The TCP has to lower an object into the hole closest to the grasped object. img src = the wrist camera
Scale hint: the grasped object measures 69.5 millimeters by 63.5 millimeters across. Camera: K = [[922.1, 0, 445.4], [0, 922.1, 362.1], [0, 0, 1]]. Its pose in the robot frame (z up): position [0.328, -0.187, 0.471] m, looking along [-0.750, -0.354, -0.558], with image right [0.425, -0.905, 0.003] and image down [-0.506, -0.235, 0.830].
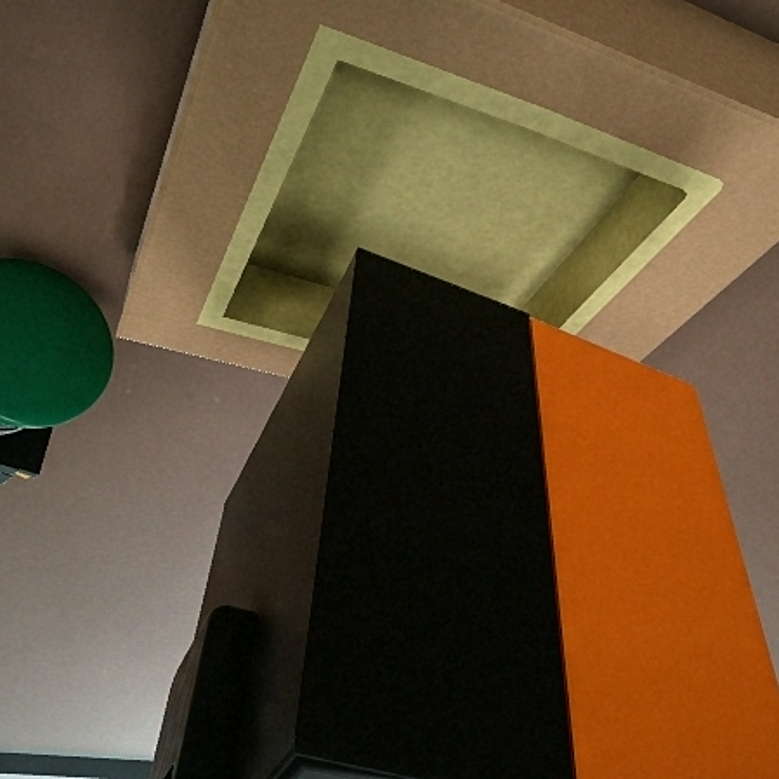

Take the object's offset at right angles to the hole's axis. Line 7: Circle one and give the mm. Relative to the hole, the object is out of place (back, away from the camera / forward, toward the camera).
Back, away from the camera, 15 mm
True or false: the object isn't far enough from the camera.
False
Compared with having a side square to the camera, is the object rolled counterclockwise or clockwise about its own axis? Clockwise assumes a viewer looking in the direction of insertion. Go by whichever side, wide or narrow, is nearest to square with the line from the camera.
clockwise
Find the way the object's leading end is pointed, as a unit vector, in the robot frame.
[-0.21, -0.10, -0.97]
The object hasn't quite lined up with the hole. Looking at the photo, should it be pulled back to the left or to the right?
It should be pulled back to the left.
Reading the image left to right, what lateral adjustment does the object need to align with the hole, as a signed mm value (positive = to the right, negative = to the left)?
-1 mm
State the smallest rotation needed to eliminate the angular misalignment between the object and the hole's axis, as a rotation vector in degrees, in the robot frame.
[6, -12, 0]
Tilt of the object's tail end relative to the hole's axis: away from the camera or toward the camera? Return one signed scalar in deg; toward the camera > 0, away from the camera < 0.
13
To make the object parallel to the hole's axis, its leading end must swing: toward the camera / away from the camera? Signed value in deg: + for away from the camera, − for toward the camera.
-13
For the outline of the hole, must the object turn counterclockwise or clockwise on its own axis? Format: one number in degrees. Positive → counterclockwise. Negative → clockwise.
1
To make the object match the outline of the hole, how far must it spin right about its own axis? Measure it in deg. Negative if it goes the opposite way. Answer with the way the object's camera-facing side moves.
-1
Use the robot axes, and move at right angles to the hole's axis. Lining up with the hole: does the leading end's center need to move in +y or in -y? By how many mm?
+y, 8 mm
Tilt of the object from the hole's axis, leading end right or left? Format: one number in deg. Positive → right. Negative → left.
0
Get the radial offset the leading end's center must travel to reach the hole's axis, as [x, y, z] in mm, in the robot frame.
[13.4, 7.8, 0.0]
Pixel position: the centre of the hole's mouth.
(437, 259)
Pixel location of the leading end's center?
(445, 442)
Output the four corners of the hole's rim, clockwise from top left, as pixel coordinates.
(338, 58), (693, 190), (500, 388), (222, 317)
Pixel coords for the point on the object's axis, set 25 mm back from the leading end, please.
(444, 554)
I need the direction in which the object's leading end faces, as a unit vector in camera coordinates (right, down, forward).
[0.00, -0.68, 0.73]
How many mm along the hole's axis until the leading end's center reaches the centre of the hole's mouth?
31 mm
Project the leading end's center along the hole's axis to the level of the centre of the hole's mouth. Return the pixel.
(444, 308)
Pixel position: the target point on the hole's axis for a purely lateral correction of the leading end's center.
(436, 398)
